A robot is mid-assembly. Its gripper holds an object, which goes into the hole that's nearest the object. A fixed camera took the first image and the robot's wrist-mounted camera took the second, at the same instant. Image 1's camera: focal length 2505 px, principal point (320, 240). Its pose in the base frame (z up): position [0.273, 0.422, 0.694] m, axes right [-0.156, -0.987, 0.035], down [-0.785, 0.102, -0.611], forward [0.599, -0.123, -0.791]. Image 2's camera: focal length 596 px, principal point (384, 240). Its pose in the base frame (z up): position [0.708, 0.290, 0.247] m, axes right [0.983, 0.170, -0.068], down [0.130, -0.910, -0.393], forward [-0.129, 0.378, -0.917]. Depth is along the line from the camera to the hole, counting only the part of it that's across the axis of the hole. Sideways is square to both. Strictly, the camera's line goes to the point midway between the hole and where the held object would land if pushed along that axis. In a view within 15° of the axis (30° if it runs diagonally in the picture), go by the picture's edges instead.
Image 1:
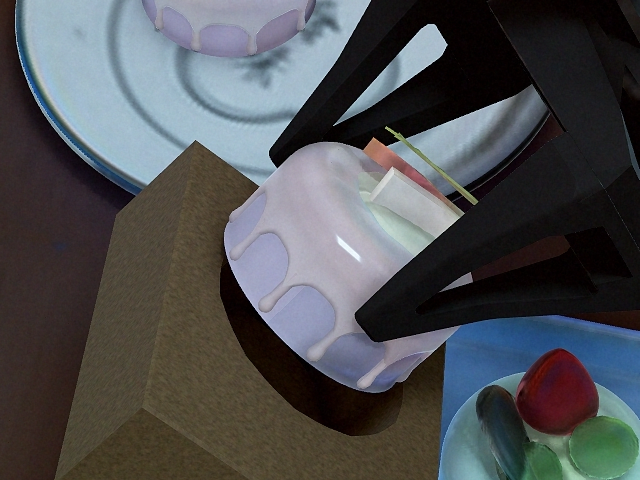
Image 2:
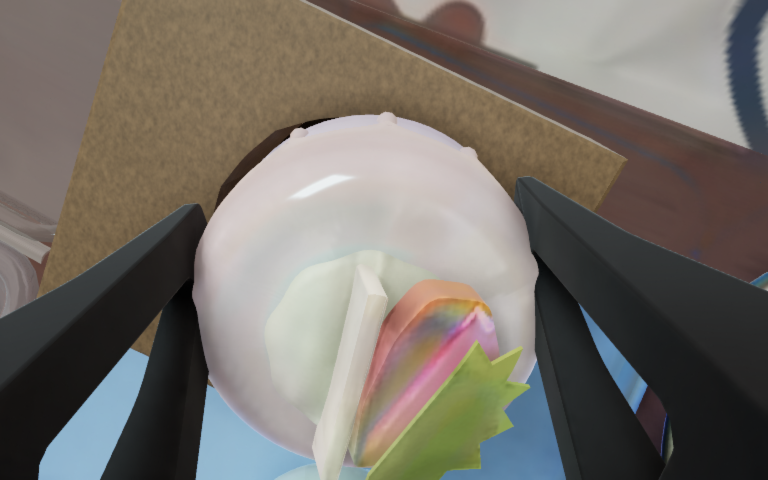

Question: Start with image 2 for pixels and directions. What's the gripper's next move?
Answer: Swing the object's back end 8 deg left, pivoting on its leading end. Shift the object 5.3 mm left and 5.4 mm to the far side. Then push it straight in.
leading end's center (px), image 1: (312, 302)
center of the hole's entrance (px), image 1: (313, 333)
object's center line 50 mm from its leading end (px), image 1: (431, 187)
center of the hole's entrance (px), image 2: (344, 260)
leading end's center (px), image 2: (370, 258)
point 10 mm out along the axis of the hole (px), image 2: (336, 274)
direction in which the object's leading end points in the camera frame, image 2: [-0.01, -0.35, 0.94]
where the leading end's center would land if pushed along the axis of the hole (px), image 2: (373, 251)
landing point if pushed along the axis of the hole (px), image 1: (301, 311)
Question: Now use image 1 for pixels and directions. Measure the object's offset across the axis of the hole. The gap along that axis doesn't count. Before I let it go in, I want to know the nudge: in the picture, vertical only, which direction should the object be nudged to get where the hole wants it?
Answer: Down
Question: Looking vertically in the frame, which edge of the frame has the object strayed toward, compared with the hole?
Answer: The top edge
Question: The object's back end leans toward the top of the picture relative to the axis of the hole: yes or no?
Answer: yes
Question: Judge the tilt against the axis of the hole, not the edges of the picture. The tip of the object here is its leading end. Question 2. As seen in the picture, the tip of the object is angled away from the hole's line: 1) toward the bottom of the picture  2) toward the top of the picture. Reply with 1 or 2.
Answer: 1
